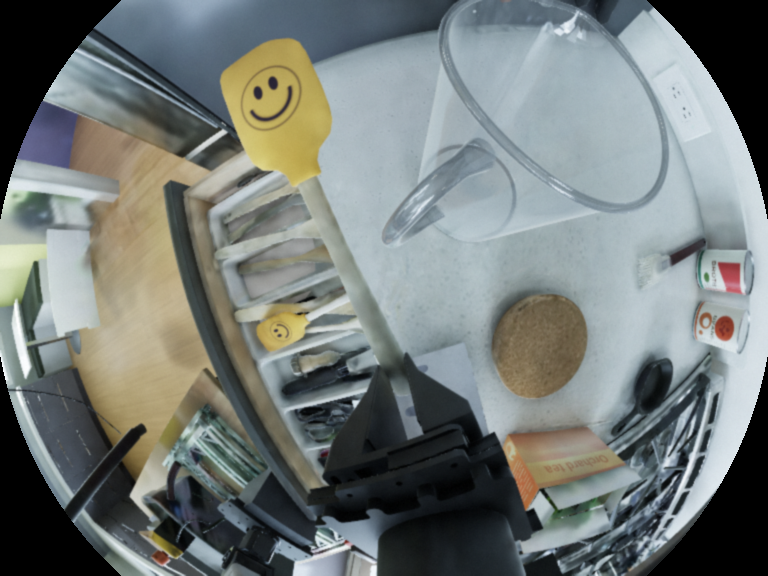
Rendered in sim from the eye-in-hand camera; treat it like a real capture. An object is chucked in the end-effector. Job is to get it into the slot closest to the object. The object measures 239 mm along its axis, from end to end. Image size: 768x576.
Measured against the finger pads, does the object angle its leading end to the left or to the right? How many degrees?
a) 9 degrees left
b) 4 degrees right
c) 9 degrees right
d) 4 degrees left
d

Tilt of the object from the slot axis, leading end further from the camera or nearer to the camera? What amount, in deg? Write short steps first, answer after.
If it were straight, the object would be seen about 41° from end-on
It's seen about 47° from end-on
Its tail end leans 47 - 41 = 6° further from the camera, so its leading end points nearer to the camera
=> nearer, 6 degrees

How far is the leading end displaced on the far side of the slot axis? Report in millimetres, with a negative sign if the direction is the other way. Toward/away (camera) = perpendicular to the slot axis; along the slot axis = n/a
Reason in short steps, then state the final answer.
Leading end at (408, 392), slot at (418, 409)
Gap along the axis ≈ 27.3 mm
Pushed straight in, it lands at (420, 412)
Its miss has a component of 3.2 px nearer to the camera
Scale that way ≈ 1.01 px/mm
Offset = 3.2 / 1.01 = 3.2 mm
=> -3.2
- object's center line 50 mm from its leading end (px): (380, 337)
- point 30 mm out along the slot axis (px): (405, 388)
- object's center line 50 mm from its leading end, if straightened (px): (380, 344)
